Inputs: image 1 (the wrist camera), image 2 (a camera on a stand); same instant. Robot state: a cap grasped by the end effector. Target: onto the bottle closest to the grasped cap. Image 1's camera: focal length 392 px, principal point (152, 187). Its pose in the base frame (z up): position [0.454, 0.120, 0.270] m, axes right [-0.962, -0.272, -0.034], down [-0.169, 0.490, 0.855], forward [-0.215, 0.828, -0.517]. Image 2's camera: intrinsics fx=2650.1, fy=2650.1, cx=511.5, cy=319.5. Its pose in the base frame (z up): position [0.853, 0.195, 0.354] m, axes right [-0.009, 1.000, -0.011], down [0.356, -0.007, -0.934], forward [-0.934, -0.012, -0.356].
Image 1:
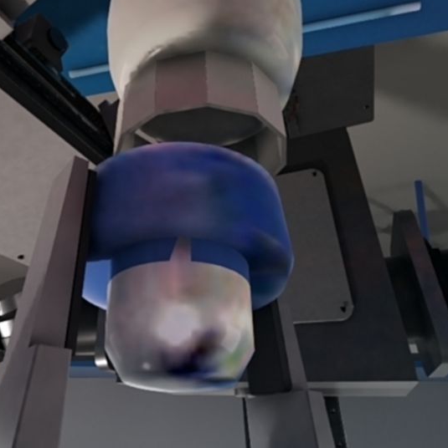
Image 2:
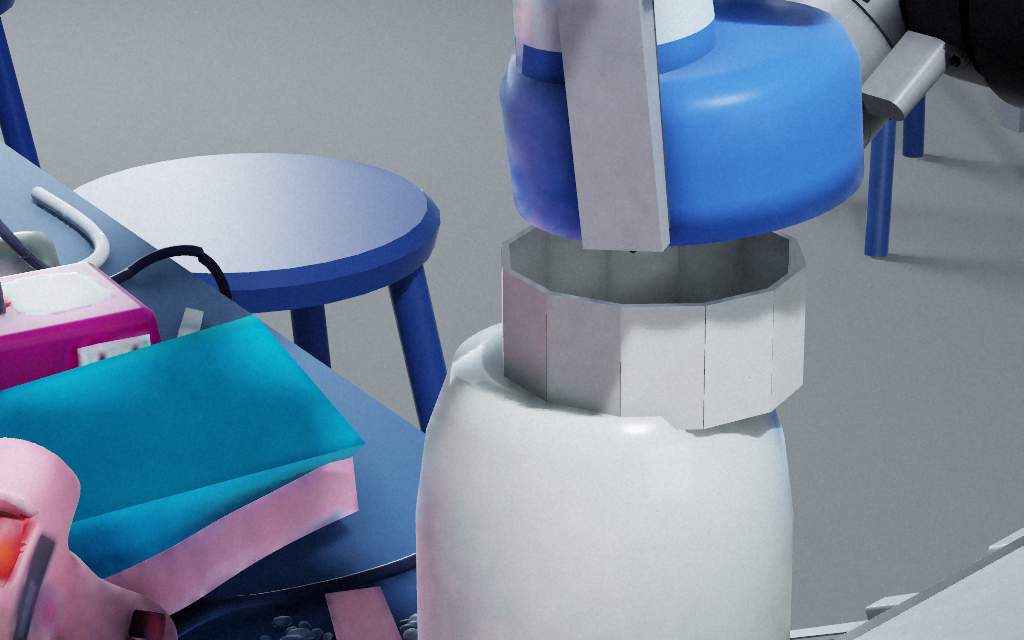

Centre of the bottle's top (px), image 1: (198, 162)
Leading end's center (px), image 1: (177, 209)
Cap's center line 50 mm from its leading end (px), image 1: (178, 391)
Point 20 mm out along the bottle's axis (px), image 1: (200, 219)
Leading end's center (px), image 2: (688, 183)
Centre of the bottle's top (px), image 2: (651, 253)
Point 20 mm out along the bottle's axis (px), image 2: (652, 144)
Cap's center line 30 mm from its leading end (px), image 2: (673, 14)
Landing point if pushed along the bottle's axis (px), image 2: (687, 263)
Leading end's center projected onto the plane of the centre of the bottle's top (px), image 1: (177, 169)
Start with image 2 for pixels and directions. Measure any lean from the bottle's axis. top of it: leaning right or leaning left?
left
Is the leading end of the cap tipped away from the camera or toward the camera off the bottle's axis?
Away
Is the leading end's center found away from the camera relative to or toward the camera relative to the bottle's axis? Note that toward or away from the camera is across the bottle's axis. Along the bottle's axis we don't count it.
Toward
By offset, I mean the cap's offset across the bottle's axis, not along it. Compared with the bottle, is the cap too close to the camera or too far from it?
Too close
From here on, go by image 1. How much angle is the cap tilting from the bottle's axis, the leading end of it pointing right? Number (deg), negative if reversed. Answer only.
-1
